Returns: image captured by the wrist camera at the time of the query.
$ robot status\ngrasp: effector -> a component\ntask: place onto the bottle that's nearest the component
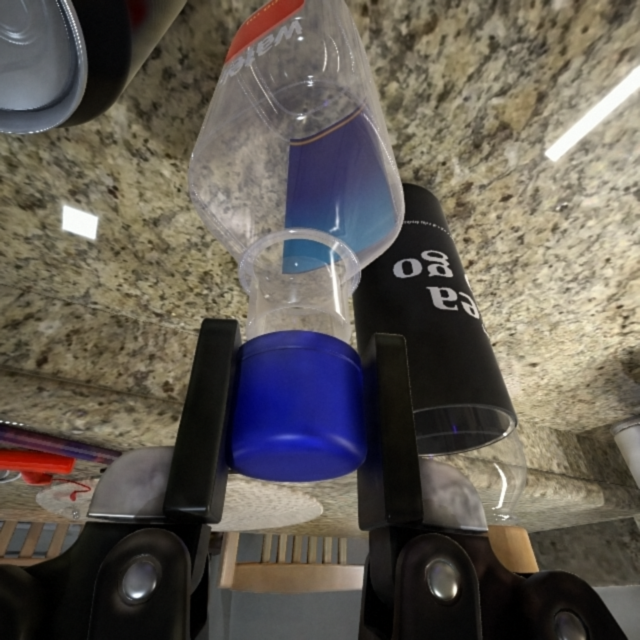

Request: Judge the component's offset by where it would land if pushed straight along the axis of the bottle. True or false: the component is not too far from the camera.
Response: False
